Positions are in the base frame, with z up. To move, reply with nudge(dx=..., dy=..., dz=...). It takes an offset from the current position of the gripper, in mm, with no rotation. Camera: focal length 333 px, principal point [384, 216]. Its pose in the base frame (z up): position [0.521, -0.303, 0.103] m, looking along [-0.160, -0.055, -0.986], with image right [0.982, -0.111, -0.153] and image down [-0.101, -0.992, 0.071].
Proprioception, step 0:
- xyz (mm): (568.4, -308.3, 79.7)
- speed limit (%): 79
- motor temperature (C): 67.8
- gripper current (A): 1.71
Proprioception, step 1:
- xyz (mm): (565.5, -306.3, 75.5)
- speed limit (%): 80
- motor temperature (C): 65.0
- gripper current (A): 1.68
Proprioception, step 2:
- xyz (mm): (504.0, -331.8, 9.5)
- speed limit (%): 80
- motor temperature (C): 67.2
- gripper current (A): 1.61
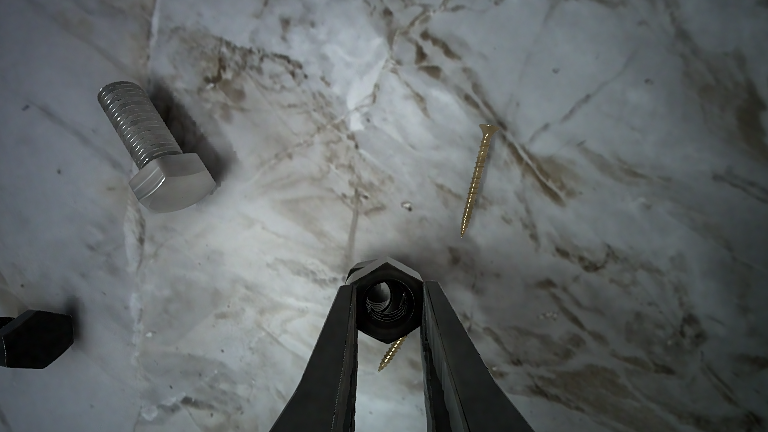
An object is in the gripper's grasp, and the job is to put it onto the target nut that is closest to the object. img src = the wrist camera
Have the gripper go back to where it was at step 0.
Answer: nudge(dx=64.4, dy=23.5, dz=70.2)

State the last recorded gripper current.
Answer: 1.61 A

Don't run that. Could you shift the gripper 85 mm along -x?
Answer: nudge(dx=-85.0, dy=0.0, dz=0.0)

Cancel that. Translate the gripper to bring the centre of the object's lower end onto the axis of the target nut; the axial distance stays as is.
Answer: nudge(dx=-7.1, dy=-3.8, dz=0.0)
